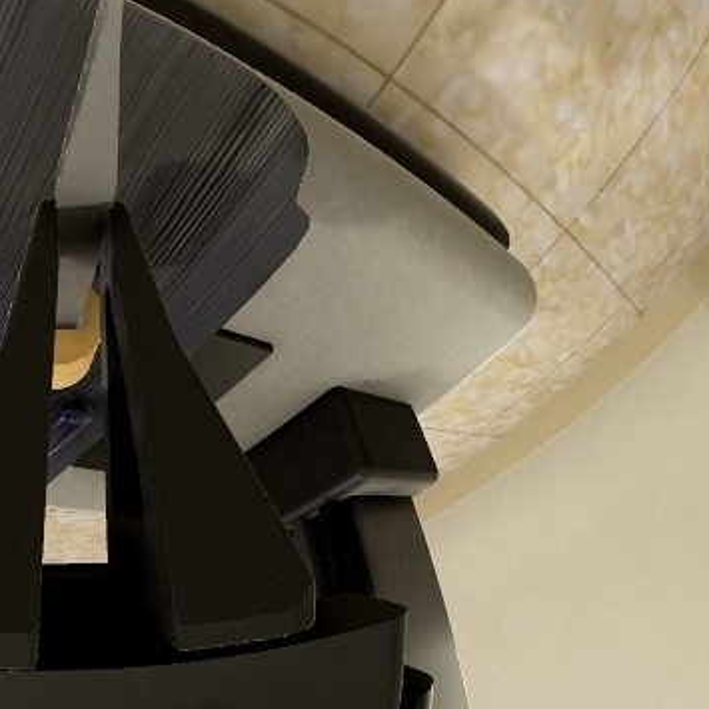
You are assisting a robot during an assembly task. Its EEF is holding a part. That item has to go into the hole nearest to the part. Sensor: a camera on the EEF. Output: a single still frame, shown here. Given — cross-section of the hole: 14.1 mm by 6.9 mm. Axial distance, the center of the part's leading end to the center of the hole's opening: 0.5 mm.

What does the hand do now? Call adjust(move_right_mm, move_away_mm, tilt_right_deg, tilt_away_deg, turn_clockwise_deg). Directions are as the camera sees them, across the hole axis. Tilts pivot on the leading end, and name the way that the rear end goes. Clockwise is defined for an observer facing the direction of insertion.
adjust(-2.8, 0.0, -1, -4, 2)

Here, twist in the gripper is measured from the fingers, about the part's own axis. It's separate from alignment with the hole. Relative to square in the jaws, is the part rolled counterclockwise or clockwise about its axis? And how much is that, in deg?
counterclockwise, 2 degrees
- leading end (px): [66, 318]
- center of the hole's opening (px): [56, 318]
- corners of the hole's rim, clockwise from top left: [32, 306], [80, 306], [81, 329], [32, 329]
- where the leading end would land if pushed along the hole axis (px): [66, 319]
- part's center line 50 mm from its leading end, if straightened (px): [73, 252]
